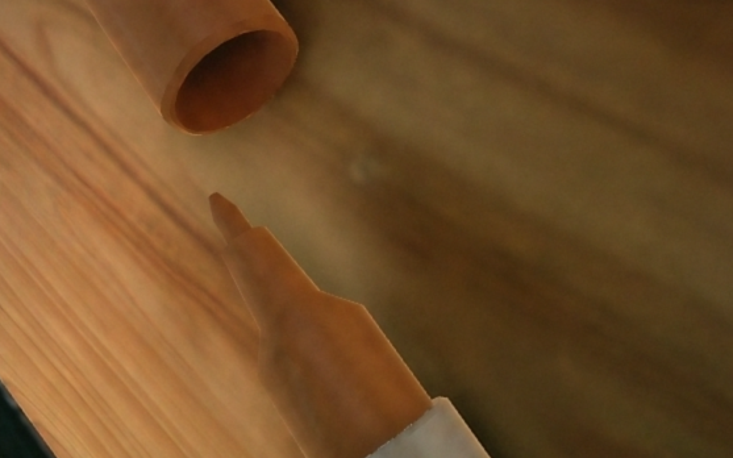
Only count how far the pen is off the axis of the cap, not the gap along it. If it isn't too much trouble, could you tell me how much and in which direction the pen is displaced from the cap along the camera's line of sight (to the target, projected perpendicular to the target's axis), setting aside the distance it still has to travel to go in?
4.1 mm away from the camera
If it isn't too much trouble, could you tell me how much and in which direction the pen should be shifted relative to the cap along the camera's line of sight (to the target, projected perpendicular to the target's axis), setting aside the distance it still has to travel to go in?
4.1 mm toward the camera
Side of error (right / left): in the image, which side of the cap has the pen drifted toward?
Left
